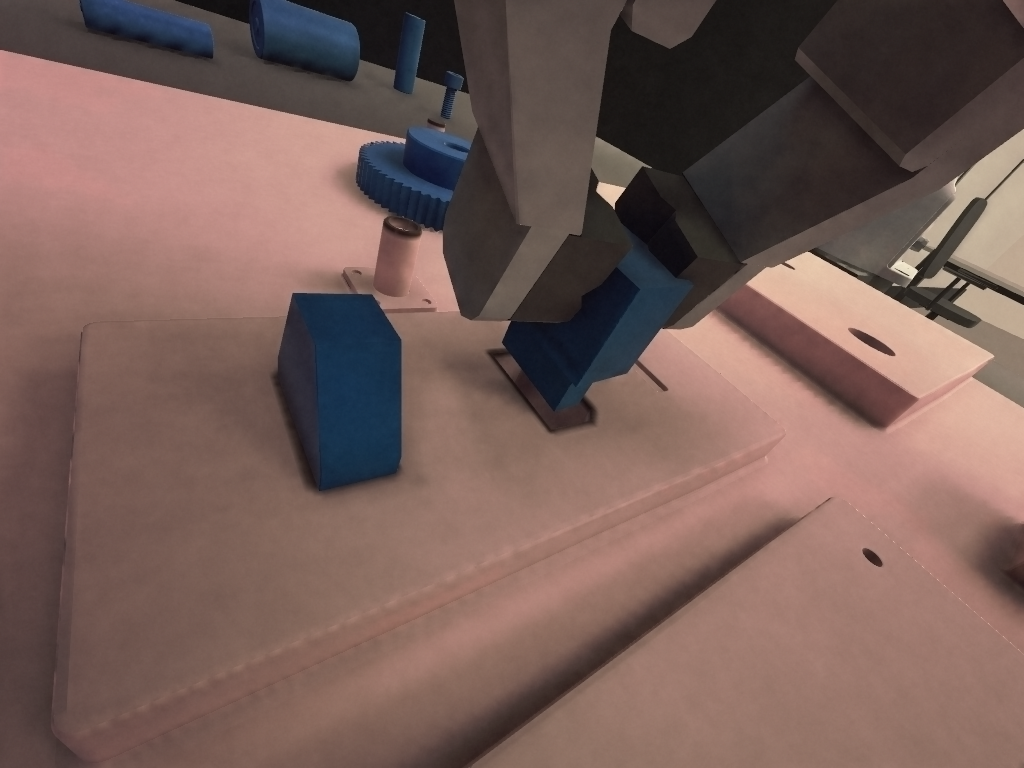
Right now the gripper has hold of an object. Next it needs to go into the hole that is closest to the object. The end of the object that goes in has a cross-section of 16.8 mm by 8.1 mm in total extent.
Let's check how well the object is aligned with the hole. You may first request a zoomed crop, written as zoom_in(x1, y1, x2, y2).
zoom_in(400, 200, 680, 480)
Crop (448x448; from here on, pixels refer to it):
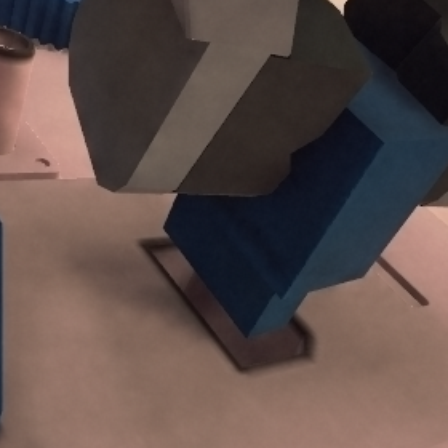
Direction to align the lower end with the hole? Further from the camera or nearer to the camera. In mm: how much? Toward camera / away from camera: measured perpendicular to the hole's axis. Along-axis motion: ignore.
Further, 1.8 mm
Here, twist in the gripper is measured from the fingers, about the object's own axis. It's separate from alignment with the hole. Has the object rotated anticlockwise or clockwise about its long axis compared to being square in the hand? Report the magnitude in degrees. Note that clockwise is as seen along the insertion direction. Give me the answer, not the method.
Anticlockwise, 11 deg
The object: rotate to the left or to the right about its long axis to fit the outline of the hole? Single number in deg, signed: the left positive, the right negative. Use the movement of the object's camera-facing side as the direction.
3
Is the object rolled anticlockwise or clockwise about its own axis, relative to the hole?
Anticlockwise
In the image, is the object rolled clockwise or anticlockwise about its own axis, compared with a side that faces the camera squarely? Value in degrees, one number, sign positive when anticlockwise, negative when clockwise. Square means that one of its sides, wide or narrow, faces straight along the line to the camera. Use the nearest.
-34
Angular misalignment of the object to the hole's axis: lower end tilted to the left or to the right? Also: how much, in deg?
Left, 3 deg
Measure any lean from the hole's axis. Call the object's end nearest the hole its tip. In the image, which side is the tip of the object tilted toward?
Left
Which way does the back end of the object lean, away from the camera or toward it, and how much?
Toward the camera, 5 degrees.
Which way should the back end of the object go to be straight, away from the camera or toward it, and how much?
Away from the camera, 5 degrees.
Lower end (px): (229, 274)
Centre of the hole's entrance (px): (231, 295)
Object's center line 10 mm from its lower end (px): (268, 205)
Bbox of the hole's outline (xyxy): [151, 241, 304, 364]
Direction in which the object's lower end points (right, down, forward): [-0.35, 0.67, 0.66]
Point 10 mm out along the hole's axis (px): (265, 225)
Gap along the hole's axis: 3.6 mm
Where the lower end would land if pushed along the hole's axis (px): (217, 298)
